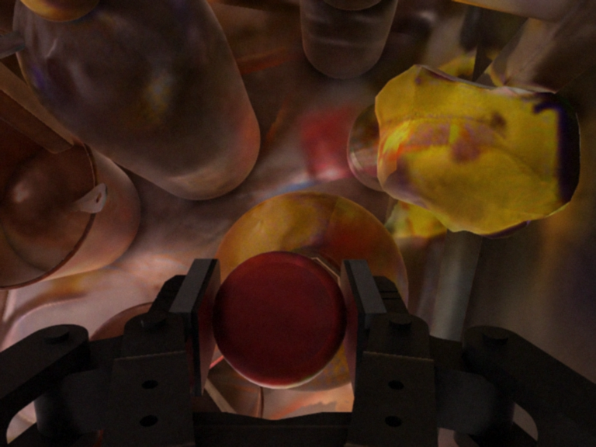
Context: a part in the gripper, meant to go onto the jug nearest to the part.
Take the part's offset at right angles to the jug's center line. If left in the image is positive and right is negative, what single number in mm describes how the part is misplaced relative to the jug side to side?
+7 mm

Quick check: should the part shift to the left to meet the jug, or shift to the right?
It should shift to the right.

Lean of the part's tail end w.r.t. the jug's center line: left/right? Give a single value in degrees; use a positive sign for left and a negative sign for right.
-3.5

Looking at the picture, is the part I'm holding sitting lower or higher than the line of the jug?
lower

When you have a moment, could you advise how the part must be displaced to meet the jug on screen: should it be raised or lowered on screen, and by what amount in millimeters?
Raised, 8 mm

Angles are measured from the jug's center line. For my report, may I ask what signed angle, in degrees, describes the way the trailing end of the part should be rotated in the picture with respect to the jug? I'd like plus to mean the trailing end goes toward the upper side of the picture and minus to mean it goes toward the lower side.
-13.8°

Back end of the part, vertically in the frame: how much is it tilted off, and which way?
13.8°, up

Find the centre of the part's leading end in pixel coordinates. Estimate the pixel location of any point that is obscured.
(280, 326)

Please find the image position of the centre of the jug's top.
(304, 295)

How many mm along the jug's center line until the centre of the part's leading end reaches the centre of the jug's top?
Hard to tell from nearly end-on: probably 21 to 41 mm. A look from the side would help.

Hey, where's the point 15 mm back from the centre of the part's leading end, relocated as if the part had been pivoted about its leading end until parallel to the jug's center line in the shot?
(276, 331)

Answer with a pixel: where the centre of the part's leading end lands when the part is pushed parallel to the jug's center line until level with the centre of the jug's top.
(284, 319)

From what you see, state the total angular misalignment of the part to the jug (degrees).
14.3
